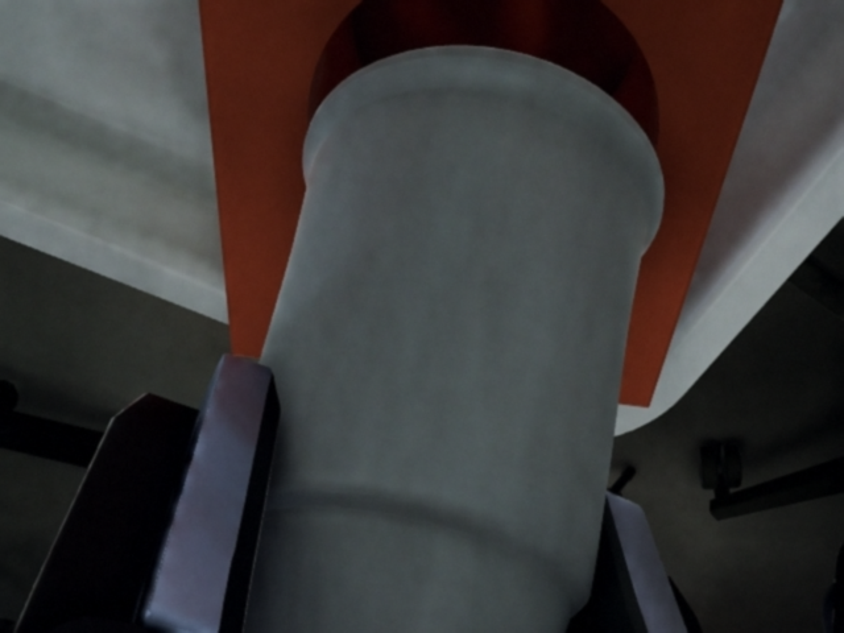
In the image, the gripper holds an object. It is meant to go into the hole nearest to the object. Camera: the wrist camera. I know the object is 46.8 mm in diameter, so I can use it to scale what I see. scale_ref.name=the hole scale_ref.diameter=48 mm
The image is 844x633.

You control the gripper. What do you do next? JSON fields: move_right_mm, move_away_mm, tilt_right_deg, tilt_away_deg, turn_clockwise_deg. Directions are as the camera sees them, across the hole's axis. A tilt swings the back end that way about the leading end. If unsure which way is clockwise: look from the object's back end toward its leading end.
{"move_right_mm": -0.9, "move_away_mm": -2.0, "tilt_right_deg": 4, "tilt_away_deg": -16, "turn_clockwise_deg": 0}
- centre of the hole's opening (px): (479, 136)
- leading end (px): (480, 185)
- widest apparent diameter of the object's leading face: 361 px
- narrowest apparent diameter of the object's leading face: 244 px
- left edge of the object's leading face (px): (307, 156)
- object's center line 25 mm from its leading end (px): (446, 344)
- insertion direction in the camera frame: [0.11, -0.65, 0.76]
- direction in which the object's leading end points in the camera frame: [0.19, -0.82, 0.54]
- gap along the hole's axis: 0.0093 m
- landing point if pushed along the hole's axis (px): (484, 149)
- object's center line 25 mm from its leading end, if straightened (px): (466, 307)
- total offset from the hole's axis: 0.0022 m
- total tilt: 16°
